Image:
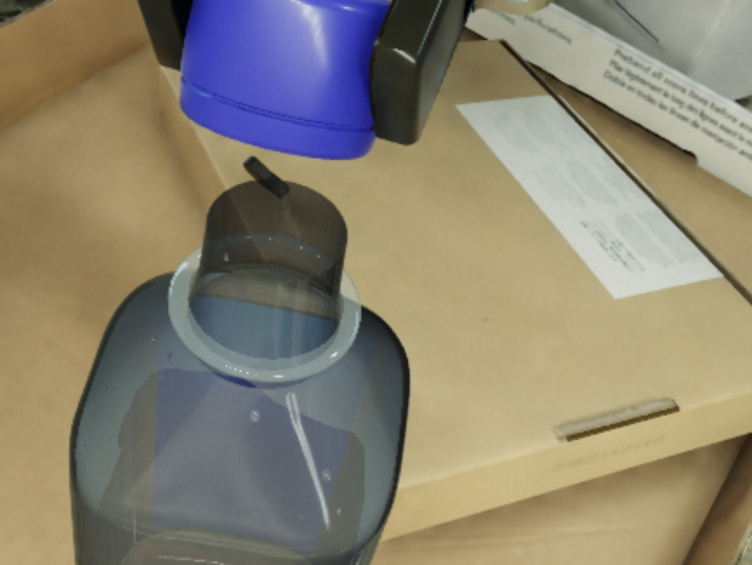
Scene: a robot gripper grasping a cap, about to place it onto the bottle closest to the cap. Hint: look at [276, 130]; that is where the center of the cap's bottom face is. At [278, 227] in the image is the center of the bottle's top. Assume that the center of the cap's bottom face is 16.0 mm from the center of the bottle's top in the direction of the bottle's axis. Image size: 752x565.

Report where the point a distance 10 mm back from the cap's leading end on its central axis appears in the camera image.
[290, 63]
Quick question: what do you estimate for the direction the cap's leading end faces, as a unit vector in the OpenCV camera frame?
[-0.25, 0.90, 0.35]
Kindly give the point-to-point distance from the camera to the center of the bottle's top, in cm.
16.5 cm
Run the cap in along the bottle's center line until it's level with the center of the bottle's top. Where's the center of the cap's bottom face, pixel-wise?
[265, 206]
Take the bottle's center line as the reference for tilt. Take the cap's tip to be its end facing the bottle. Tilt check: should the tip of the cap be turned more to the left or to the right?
right
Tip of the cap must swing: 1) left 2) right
2
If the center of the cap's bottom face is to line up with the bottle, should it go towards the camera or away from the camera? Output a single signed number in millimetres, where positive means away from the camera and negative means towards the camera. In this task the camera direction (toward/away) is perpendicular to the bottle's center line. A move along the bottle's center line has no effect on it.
-4
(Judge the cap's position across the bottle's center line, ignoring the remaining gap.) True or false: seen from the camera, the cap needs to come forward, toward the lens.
True
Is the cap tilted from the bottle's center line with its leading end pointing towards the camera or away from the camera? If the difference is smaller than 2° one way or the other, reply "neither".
towards
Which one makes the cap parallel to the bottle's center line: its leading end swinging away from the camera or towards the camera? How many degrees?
28° away
